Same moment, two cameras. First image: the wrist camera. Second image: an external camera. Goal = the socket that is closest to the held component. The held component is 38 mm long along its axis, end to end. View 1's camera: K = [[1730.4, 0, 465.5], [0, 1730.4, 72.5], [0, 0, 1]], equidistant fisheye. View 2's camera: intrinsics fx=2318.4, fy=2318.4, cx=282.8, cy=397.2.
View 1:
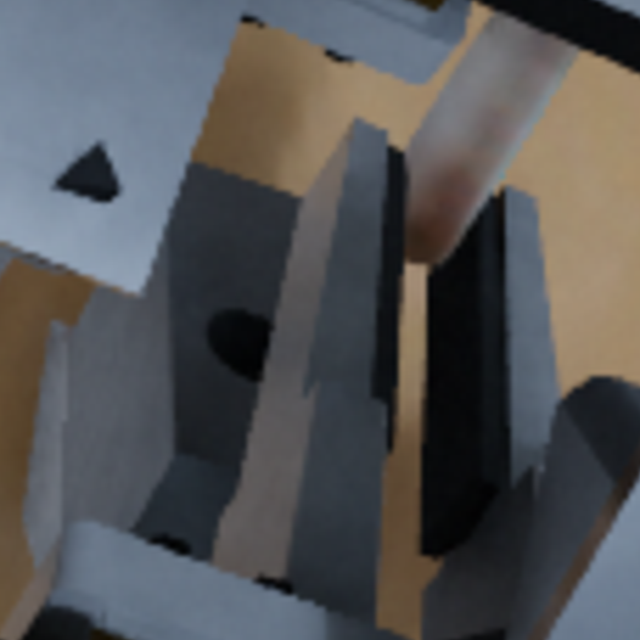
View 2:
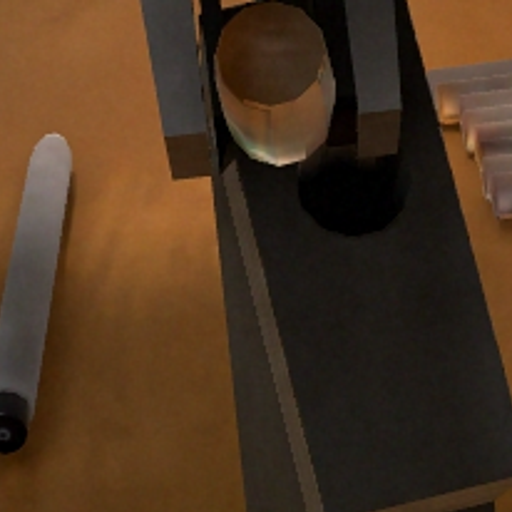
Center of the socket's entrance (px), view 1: [254, 347]
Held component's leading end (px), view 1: [402, 243]
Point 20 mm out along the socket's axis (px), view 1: [327, 221]
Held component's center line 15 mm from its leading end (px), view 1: [470, 136]
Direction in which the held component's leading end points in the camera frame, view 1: [-0.51, 0.81, 0.29]
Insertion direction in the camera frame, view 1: [-0.47, 0.78, 0.41]
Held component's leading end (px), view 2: [280, 115]
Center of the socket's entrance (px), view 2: [353, 178]
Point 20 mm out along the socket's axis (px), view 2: [363, 134]
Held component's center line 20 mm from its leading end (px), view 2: [275, 85]
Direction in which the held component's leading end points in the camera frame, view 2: [0.02, 0.01, 1.00]
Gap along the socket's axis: 22.5 mm
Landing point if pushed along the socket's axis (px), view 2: [276, 166]
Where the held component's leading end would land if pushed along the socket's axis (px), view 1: [316, 384]
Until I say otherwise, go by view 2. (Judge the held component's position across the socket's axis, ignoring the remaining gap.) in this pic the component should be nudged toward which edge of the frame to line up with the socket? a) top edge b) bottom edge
b
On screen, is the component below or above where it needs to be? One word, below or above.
above
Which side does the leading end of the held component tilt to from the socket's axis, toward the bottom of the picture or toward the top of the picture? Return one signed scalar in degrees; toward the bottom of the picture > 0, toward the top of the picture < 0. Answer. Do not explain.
-7
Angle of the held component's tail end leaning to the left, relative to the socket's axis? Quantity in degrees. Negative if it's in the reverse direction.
2
